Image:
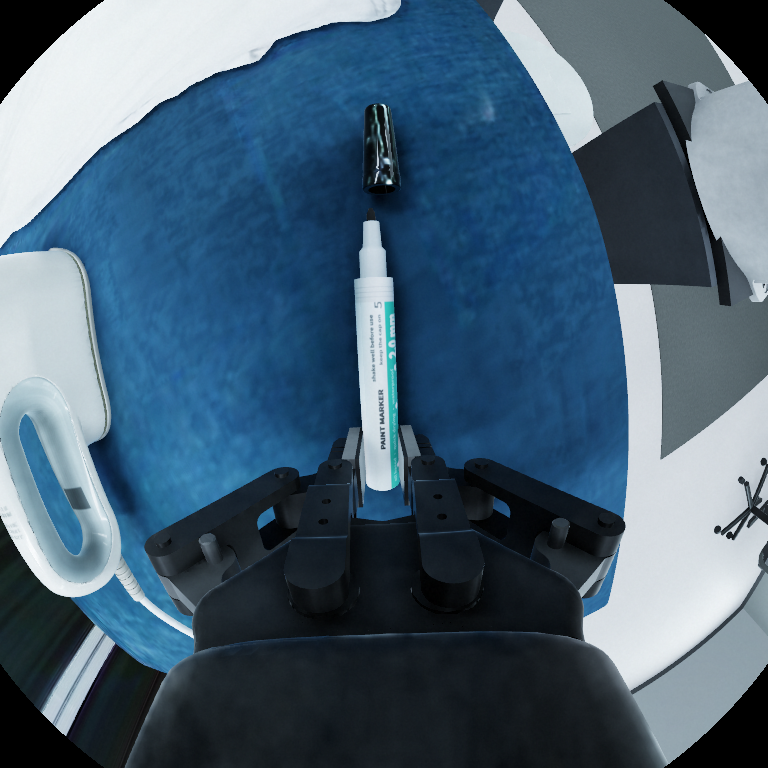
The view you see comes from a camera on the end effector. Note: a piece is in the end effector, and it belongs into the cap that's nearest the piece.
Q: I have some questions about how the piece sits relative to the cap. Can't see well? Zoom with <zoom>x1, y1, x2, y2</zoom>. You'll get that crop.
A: <zoom>320, 150, 420, 250</zoom>
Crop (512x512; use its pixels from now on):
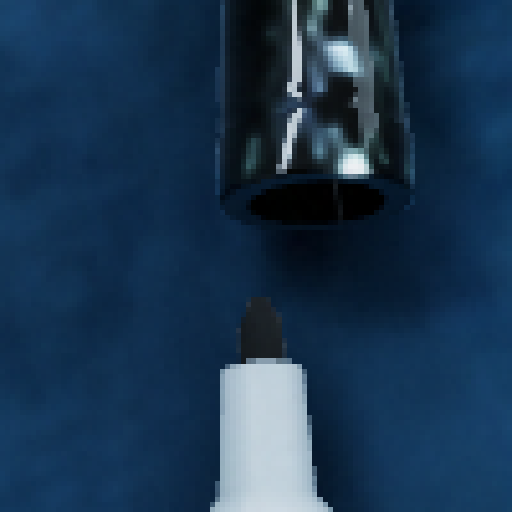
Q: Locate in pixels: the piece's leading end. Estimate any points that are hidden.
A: (259, 298)
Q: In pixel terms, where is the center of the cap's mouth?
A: (316, 203)
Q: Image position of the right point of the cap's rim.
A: (386, 200)
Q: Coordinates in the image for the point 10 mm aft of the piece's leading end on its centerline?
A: (264, 409)
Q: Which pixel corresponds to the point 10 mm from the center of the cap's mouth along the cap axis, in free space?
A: (322, 312)
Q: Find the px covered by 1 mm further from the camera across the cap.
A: 3.7
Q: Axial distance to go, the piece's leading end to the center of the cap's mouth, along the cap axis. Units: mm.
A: 8.0 mm
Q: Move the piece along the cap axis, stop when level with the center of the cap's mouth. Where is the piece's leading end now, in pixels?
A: (255, 212)
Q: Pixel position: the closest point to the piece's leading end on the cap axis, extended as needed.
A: (321, 290)
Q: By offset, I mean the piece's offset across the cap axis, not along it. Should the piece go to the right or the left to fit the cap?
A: It should go to the right.
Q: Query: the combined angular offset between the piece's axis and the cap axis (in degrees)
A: 1.2
